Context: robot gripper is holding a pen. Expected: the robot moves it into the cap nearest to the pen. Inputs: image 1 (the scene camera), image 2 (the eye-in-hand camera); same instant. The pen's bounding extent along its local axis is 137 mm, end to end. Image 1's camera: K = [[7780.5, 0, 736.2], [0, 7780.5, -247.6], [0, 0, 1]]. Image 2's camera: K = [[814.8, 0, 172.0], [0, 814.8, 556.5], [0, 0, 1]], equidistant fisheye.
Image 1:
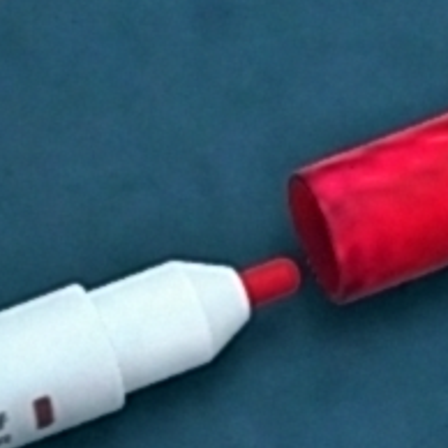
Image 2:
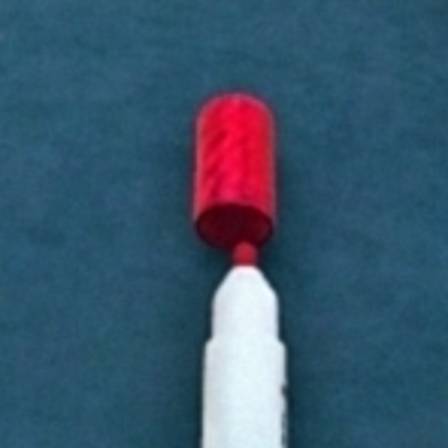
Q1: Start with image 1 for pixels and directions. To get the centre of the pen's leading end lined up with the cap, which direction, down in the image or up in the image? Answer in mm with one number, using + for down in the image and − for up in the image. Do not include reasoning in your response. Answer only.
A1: -2.6

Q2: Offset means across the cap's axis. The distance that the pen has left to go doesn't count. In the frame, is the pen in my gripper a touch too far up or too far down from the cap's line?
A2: down

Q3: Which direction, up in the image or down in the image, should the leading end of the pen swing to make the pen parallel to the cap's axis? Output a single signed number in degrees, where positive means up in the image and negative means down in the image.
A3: 0

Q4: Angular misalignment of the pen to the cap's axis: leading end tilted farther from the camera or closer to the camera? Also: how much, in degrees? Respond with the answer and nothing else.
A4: Farther, 1°

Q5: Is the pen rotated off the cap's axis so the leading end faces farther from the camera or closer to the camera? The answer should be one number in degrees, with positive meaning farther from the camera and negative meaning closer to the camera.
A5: 1
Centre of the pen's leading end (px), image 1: (297, 271)
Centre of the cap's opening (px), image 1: (315, 239)
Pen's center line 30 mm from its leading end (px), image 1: (48, 364)
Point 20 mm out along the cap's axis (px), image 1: (149, 301)
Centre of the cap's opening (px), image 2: (234, 228)
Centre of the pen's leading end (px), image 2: (245, 245)
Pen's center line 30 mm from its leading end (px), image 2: (244, 379)
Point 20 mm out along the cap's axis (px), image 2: (232, 313)
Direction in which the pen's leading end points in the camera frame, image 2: [0.04, -0.96, 0.27]
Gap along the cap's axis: 3.1 mm
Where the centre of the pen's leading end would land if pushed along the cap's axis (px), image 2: (245, 233)
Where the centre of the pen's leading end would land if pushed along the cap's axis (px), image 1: (323, 261)
